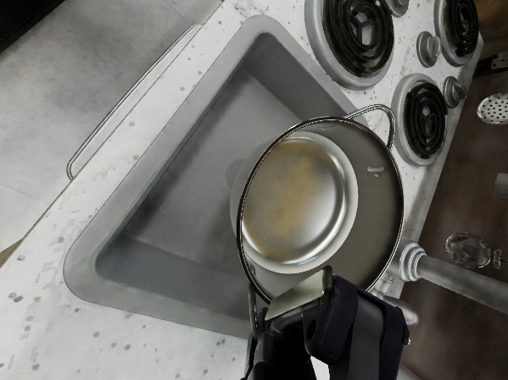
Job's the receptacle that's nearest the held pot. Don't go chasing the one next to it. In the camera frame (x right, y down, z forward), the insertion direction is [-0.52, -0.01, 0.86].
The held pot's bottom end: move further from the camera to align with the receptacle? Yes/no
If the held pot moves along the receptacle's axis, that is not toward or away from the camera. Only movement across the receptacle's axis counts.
no

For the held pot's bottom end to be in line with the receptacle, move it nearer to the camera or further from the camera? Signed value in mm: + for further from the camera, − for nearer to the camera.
-22.3

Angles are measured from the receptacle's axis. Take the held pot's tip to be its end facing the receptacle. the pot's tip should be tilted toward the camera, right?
yes

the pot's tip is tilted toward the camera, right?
no

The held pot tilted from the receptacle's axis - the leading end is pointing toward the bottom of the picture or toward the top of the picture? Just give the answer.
up

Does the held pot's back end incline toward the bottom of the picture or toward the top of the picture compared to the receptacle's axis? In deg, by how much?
3° down
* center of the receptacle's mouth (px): (269, 180)
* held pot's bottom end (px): (294, 198)
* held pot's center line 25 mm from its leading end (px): (308, 204)
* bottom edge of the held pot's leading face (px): (278, 257)
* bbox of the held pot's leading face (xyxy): [237, 140, 341, 257]
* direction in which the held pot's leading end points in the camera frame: [-0.40, -0.02, 0.91]
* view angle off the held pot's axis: 28°
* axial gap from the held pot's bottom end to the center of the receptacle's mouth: 12.7 mm
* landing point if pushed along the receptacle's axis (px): (286, 196)
